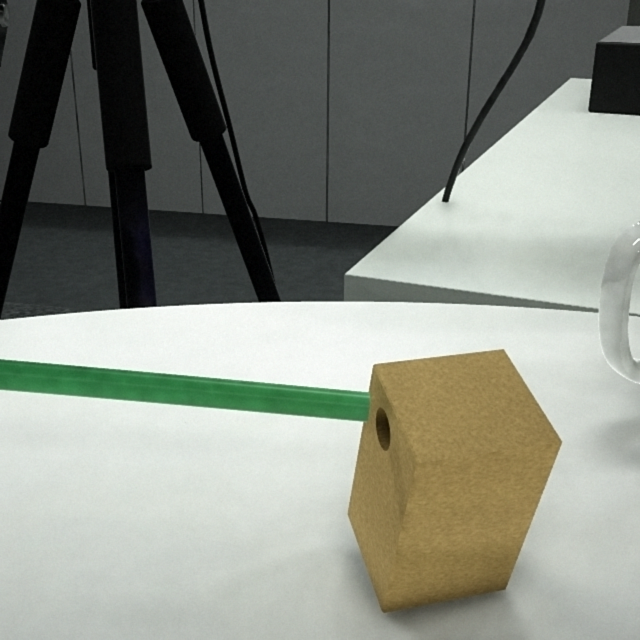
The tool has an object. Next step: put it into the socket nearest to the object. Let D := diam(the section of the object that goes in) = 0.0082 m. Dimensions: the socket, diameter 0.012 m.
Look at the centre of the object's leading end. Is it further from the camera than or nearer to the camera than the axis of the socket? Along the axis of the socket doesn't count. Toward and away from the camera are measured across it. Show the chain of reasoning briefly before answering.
Leading end at x=368, y=407, socket at x=382, y=429
Gap along the axis ≈ 4.6 mm
Pushed straight in, it lands at x=384, y=405
Its miss has a component of 4.7 px nearer to the camera
Scale that way ≈ 1.15 px/mm
Offset = 4.7 / 1.15 = 4.1 mm
Answer: Nearer
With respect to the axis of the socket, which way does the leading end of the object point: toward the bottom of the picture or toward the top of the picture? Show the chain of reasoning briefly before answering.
Leading end at x=368, y=407
50 mm back along its center line: x=180, y=391
If it were straight, that would be at x=180, y=431
The difference has a component of 41.0 px toward the top of the picture
At about 3.88 px/mm, that's 41.0 / 3.88 = 10.6 mm
Its rear end leans asin(10.6 / 50) = 12° that way, so its leading end points toward the bottom of the picture
Answer: Down
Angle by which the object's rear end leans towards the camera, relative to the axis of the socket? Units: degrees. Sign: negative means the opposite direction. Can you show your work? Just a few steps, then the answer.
If it were straight, the object would be seen about 73° from end-on
It's seen about 84° from end-on
Its rear end leans 84 - 73 = 11° further from the camera, so its leading end points nearer to the camera
Answer: -11
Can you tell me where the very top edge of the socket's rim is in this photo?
x=379, y=407
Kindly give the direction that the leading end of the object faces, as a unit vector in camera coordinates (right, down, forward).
[1.00, 0.09, 0.05]
